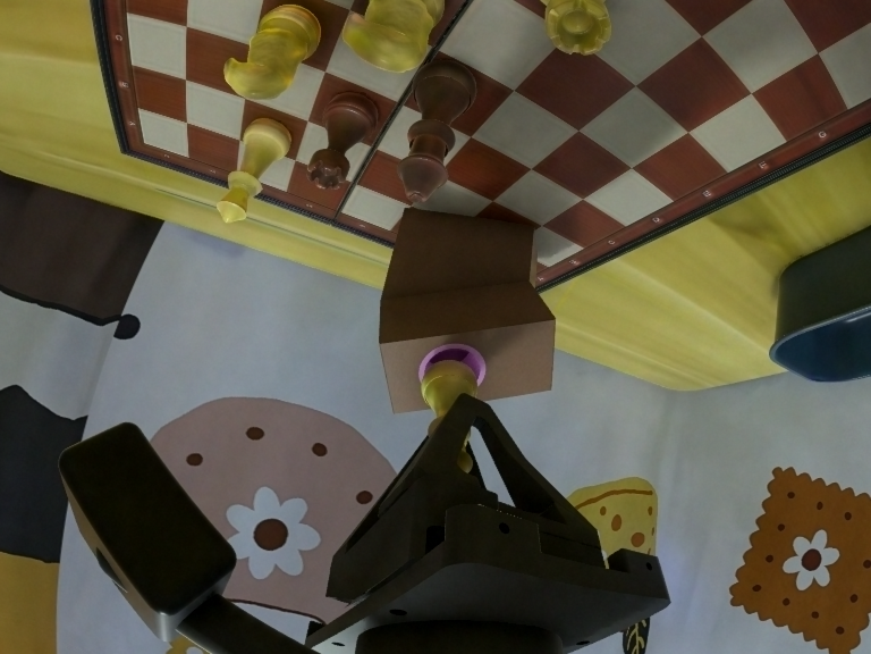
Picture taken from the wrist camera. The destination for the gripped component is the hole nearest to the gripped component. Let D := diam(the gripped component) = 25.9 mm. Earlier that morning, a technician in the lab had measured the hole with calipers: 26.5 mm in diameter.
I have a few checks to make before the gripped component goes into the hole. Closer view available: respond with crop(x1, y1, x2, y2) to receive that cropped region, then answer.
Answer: crop(390, 310, 530, 450)
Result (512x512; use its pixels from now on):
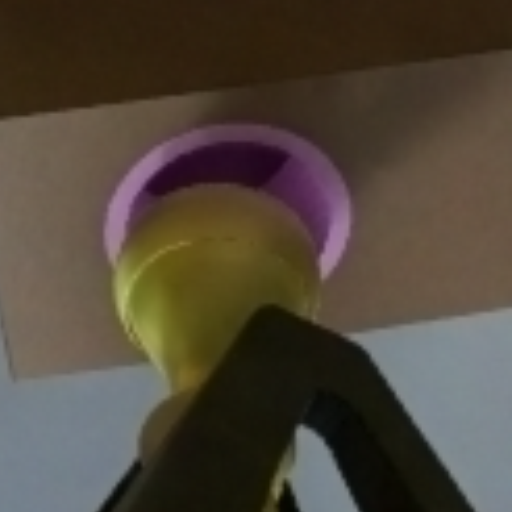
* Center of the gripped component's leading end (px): [217, 259]
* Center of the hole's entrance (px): [229, 228]
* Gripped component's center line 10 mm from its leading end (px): [217, 309]
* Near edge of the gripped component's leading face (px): [200, 180]
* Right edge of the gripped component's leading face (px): [315, 245]
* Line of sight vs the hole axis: 36°
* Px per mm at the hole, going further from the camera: 6.3
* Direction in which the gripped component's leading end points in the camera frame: [0.03, -0.51, 0.86]
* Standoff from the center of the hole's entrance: 2.9 mm
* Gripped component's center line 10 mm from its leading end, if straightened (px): [227, 308]
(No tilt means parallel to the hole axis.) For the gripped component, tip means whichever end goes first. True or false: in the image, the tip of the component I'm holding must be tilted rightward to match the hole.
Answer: False
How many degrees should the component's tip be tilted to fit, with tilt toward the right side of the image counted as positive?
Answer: -7°
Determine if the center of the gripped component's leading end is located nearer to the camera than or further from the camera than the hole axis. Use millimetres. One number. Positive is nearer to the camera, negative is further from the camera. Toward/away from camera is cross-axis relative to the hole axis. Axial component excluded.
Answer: -2.2
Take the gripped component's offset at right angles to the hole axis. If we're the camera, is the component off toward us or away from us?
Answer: away from us
